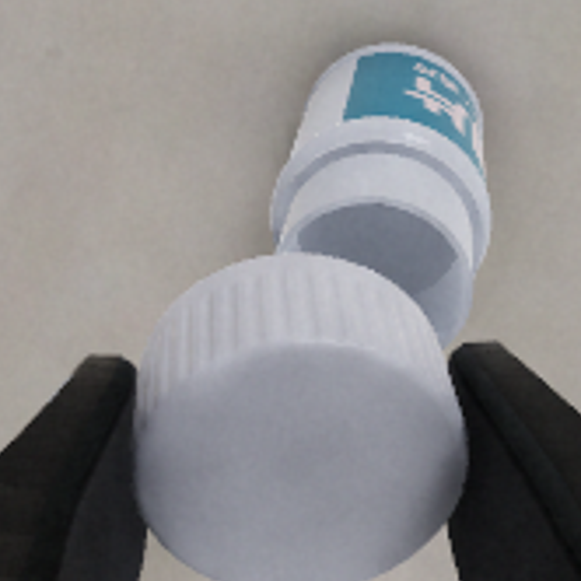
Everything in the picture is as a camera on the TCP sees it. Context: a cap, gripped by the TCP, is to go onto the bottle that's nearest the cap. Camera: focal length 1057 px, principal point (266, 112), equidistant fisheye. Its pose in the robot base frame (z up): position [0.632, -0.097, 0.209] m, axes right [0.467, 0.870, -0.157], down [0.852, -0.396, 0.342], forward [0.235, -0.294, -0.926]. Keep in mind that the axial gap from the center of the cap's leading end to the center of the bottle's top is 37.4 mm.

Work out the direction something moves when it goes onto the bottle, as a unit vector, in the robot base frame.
[0.00, 0.00, -1.00]
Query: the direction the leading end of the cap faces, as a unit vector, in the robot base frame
[-0.09, -0.18, -0.98]
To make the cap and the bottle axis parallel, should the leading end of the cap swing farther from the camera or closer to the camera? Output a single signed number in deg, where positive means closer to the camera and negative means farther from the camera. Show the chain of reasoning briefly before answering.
If it were straight, the cap would be seen about 36° from end-on
It's seen about 35° from end-on
Its back end leans 36 - 35 = 1° closer to the camera, so its leading end points farther from the camera
Answer: +1
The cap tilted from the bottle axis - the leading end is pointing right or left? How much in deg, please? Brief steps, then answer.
Leading end at (290, 385)
10 mm back along its center line: (296, 436)
If it were straight, that would be at (277, 436)
The difference has a component of 18.2 px right
At about 9.17 px/mm, that's 18.2 / 9.17 = 2.0 mm
Its back end leans asin(2.0 / 10) = 12° that way, so its leading end points left
Answer: Left, 12°
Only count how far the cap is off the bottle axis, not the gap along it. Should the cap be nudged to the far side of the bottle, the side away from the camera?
Yes
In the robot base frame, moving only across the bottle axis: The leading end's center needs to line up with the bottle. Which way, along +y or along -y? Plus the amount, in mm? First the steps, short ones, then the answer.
Move right ≈ 8.1 mm, along [0.58, 0.81, 0.00]
Move farther from the camera ≈ 6.6 mm, along [0.81, -0.58, 0.00]
y: 8.1 × 0.81 + 6.6 × -0.58 = 2.7 mm
Answer: +y, 2.7 mm
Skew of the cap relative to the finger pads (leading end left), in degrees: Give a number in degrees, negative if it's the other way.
+2
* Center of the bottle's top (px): (371, 288)
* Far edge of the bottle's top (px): (354, 372)
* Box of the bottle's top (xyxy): [270, 196, 472, 372]
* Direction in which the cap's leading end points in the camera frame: [-0.05, -0.34, 0.94]
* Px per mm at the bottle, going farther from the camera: 5.7
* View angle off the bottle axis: 30°
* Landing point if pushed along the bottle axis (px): (325, 241)
